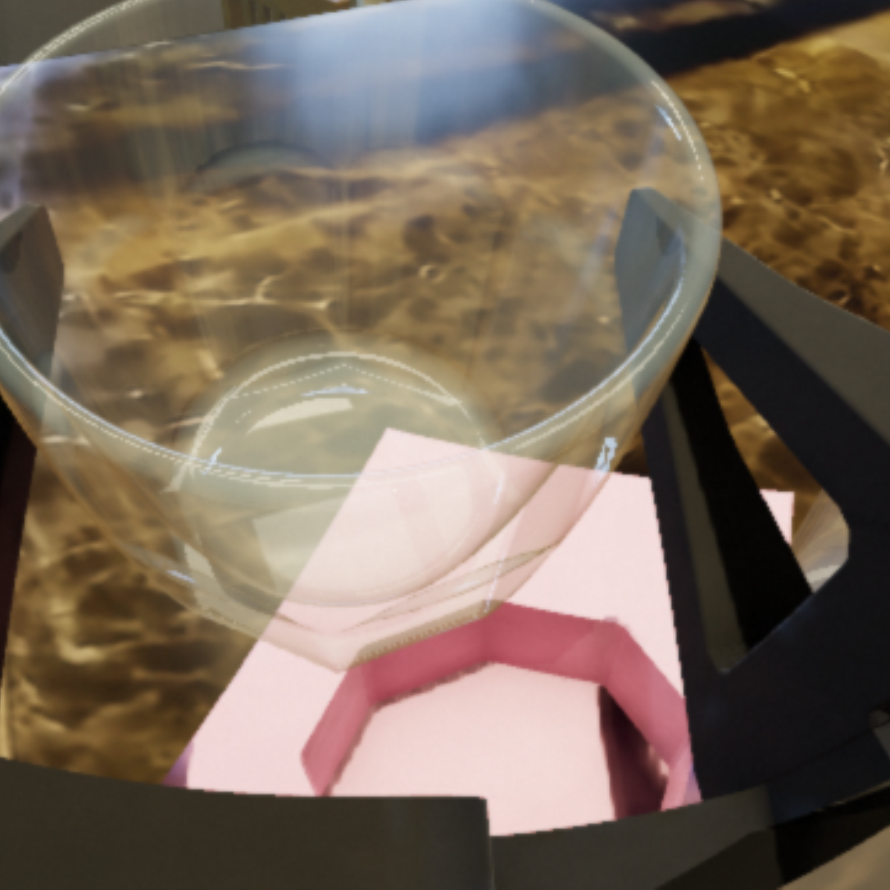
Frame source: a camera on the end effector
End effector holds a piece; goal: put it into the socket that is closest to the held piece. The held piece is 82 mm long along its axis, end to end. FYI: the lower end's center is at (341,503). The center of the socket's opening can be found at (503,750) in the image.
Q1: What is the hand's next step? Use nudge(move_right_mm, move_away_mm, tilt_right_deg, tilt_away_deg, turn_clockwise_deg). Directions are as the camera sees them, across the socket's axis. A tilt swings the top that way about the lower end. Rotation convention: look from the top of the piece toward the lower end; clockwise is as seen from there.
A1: nudge(25.7, -29.2, -4, 11, 0)
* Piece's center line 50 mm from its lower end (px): (335,329)
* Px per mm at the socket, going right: 5.4
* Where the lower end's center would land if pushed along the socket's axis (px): (363,638)
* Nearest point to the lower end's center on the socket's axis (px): (517,639)
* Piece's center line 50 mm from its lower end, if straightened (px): (308,280)
